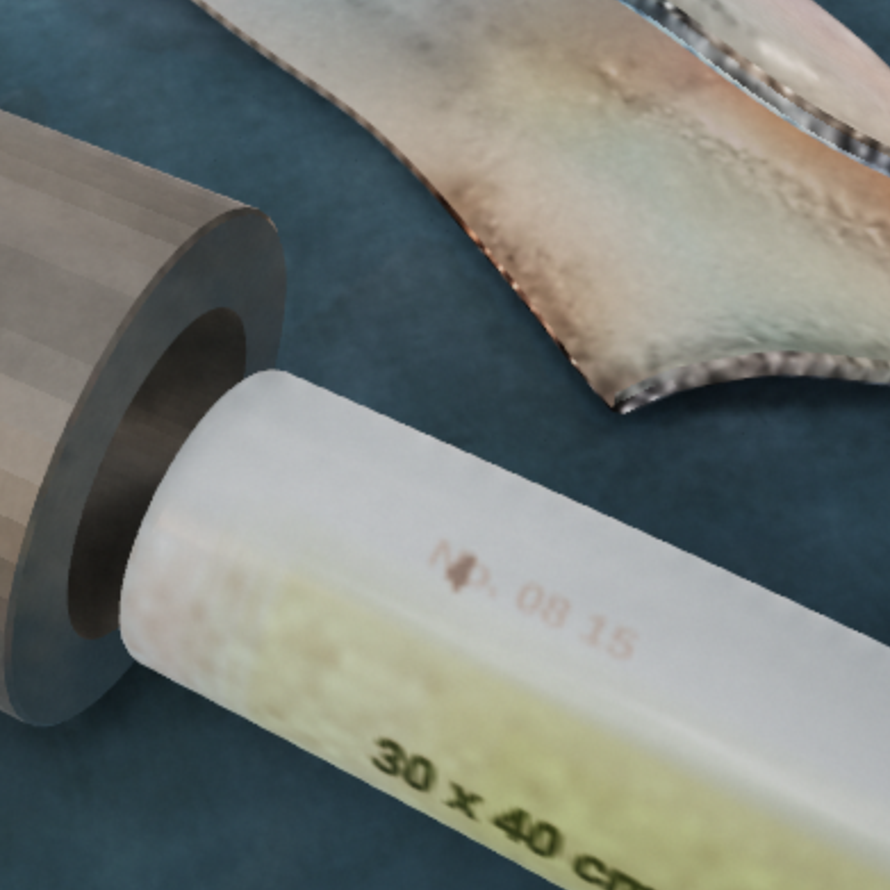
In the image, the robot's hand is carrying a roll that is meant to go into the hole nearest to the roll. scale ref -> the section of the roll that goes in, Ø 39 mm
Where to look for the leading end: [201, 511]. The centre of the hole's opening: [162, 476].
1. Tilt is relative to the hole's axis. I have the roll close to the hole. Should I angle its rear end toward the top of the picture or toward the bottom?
Top
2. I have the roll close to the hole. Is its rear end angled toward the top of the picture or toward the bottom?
Bottom
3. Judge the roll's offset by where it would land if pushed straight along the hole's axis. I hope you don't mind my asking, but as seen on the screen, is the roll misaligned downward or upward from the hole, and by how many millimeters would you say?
Downward, 2.0 mm
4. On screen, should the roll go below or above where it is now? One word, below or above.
above
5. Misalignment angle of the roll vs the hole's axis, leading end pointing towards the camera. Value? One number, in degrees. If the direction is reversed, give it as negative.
-2
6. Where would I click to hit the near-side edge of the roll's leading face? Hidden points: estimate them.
[150, 489]
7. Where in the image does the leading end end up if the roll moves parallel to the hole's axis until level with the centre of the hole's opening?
[154, 490]
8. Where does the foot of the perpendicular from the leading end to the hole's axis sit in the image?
[209, 497]
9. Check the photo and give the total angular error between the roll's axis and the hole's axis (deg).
3
